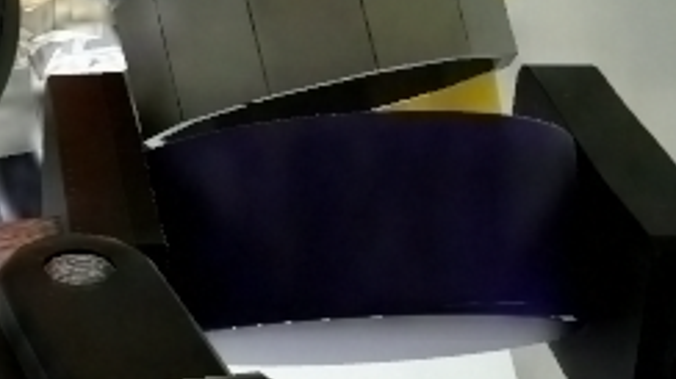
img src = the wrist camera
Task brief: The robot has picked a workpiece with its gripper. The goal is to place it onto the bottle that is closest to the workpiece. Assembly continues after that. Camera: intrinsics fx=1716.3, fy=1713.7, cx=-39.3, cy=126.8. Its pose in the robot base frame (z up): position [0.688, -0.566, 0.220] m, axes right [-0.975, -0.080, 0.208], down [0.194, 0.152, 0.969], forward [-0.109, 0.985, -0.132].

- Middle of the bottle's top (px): (327, 104)
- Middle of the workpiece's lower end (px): (338, 159)
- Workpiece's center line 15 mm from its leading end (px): (350, 322)
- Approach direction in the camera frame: [-0.21, -0.97, 0.13]
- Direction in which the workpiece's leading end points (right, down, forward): [-0.02, -0.97, 0.24]
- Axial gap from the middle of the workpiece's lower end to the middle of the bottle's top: 5 mm
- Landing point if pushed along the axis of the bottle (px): (324, 102)

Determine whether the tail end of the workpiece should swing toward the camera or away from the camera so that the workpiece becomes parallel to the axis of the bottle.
Away

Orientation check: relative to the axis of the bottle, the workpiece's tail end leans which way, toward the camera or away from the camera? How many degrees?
Toward, 8°

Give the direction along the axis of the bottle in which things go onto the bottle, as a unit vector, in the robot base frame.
[0.00, 0.00, -1.00]

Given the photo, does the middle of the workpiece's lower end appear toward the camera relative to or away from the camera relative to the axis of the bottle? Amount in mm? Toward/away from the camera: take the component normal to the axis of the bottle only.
Can't tell exactly from this view: probably between 6 mm toward and 6 mm away. I'd look again from closer, or from another side.

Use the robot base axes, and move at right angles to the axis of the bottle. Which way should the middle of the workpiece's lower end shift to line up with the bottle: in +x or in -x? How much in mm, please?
-x, 1 mm

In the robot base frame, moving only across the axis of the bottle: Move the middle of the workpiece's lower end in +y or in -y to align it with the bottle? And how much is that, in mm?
+y, 3 mm

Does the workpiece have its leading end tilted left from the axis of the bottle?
No

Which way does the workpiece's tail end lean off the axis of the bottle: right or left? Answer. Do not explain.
Left

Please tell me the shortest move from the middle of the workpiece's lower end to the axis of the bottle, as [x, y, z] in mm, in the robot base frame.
[-1.1, 2.7, 0.0]

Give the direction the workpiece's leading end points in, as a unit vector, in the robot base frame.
[-0.20, 0.09, -0.98]
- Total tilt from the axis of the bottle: 12°
